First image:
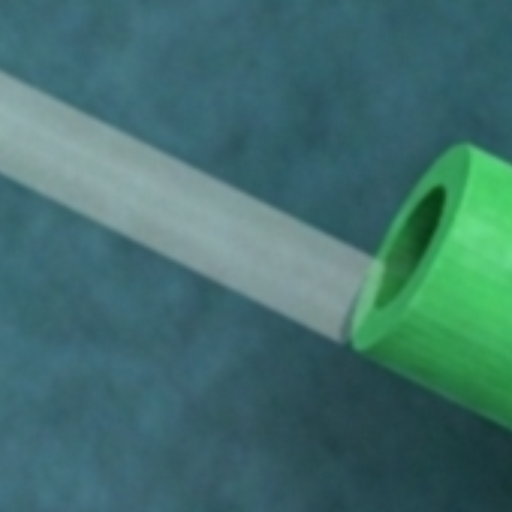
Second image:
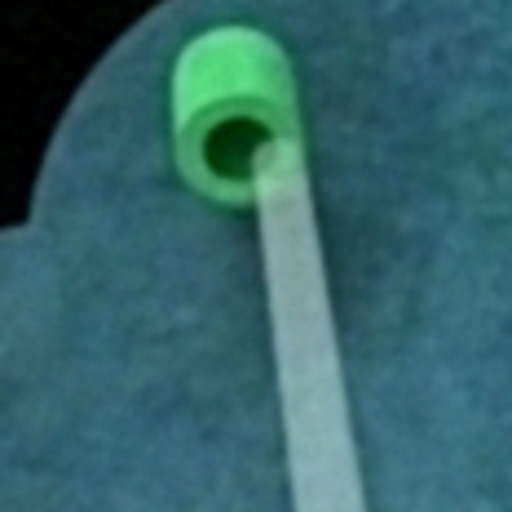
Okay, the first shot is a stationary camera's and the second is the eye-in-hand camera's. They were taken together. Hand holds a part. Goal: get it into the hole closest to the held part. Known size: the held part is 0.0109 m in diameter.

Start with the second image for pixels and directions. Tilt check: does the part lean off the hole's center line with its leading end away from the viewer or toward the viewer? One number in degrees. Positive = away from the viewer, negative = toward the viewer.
0
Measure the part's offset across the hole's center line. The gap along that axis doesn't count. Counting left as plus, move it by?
8 mm
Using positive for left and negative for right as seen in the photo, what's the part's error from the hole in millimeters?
-8 mm
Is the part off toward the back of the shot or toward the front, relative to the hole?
Toward the back
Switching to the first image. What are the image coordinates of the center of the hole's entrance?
(409, 247)
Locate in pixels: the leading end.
(361, 303)
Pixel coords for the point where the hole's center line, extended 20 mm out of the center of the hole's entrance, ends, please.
(258, 171)
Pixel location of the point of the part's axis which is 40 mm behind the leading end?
(63, 153)
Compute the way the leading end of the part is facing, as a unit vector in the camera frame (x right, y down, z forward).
[0.89, 0.45, 0.02]
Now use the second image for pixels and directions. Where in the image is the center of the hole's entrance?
(239, 149)
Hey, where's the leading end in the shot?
(278, 160)
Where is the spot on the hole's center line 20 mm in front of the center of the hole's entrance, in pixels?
(245, 202)
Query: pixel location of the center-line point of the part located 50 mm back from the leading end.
(300, 309)
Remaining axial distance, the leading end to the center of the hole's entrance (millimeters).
2 mm
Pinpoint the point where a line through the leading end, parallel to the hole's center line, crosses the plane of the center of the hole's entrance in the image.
(277, 156)
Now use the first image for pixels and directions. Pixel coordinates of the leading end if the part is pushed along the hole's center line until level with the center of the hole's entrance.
(373, 308)
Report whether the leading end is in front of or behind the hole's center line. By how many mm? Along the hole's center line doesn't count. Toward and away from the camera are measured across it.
Behind, 2 mm
